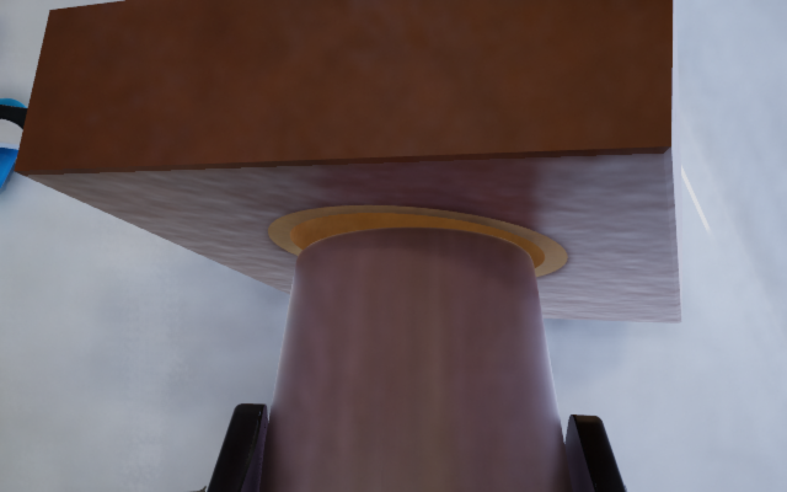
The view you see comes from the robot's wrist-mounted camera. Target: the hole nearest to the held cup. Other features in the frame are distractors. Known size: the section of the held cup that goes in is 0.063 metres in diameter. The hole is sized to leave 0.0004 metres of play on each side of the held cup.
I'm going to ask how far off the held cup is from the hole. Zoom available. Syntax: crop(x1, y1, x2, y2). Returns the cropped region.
crop(190, 12, 670, 492)
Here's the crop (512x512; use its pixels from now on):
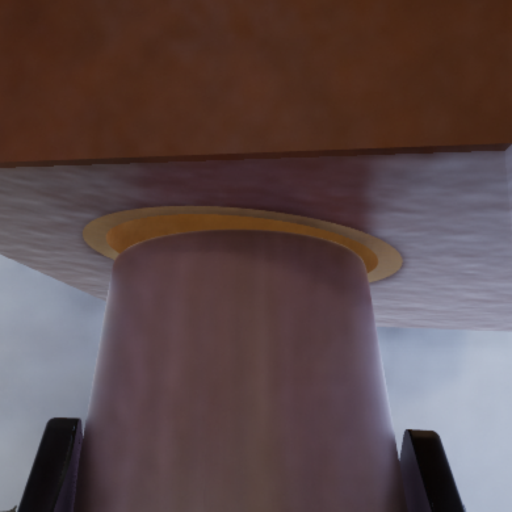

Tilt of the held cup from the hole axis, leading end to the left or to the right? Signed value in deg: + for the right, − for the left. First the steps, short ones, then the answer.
Leading end at [238, 262]
50 mm back along its center line: [237, 490]
If it were straight, that would be at [218, 489]
The difference has a component of 19.4 px to the right
At about 4.72 px/mm, that's 19.4 / 4.72 = 4.1 mm
Its tail end leans asin(4.1 / 50) = 5° that way, so its leading end points to the left
=> -5

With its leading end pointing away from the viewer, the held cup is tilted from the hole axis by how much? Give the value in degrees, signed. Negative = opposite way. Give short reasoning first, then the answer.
If it were straight, the held cup would be seen about 77° from end-on
It's seen about 75° from end-on
Its tail end leans 77 - 75 = 2° toward the viewer, so its leading end points away from the viewer
=> 2

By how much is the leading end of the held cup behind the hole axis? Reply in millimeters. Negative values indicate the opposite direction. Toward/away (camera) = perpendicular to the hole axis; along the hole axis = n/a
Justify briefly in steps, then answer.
Leading end at [238, 262], hole at [241, 254]
Gap along the axis ≈ 3.2 mm
Pushed straight in, it lands at [240, 248]
Its miss has a component of 6.0 px toward the viewer
Scale that way ≈ 1.04 px/mm
Offset = 6.0 / 1.04 = 5.8 mm
=> -5.8

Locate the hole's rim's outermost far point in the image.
[238, 282]

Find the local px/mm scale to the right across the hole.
4.3

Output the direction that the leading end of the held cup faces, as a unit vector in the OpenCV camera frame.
[0.01, -0.96, 0.27]

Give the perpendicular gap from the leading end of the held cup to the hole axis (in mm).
5.8 mm
